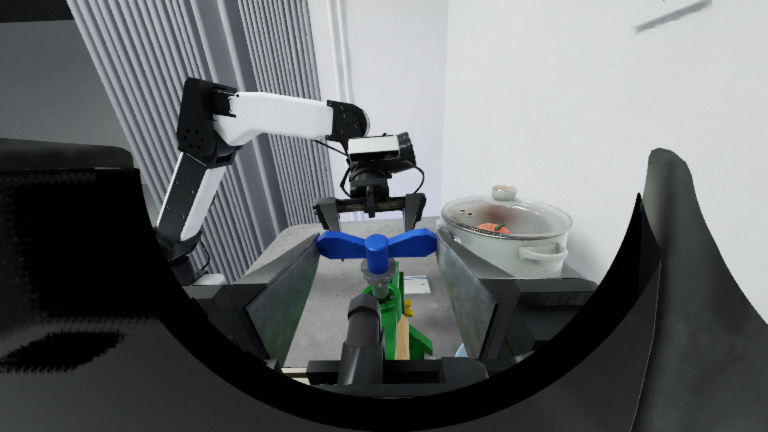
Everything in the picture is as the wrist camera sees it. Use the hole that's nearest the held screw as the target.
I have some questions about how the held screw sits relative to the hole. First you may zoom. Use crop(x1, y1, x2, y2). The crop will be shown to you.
crop(320, 230, 420, 330)
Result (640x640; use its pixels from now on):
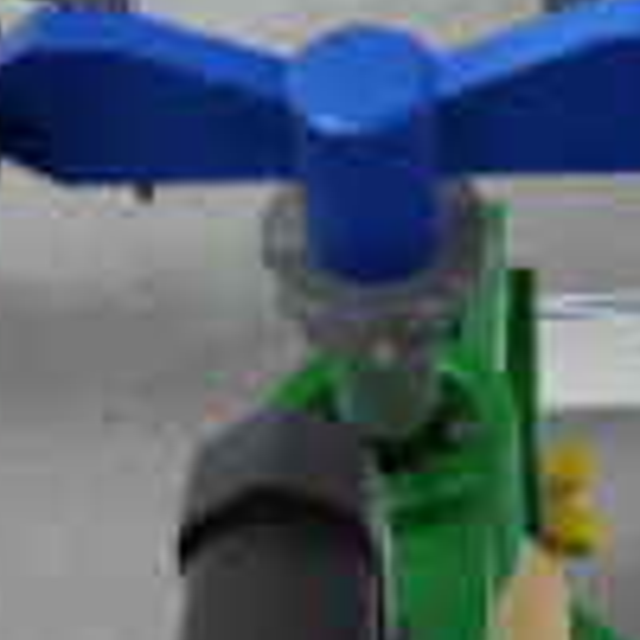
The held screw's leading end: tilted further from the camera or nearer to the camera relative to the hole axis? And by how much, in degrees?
15 deg further
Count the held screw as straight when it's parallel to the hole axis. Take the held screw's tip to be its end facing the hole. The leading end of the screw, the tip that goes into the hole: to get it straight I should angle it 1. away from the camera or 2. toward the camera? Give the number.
2
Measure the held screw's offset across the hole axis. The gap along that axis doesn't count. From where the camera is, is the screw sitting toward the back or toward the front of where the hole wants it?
front
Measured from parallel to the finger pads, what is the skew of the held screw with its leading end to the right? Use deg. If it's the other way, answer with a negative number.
1
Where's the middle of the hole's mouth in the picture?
(389, 409)
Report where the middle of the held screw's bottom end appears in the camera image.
(388, 402)
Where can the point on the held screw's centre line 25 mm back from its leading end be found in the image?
(377, 261)
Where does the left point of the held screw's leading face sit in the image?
(337, 406)
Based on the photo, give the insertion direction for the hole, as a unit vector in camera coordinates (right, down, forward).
[0.05, 0.93, 0.36]
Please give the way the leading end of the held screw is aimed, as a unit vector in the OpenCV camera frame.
[0.04, 0.80, 0.60]
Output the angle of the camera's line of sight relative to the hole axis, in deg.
50
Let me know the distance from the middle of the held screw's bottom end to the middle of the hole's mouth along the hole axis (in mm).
3
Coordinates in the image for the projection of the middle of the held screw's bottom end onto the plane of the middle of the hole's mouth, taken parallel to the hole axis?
(390, 420)
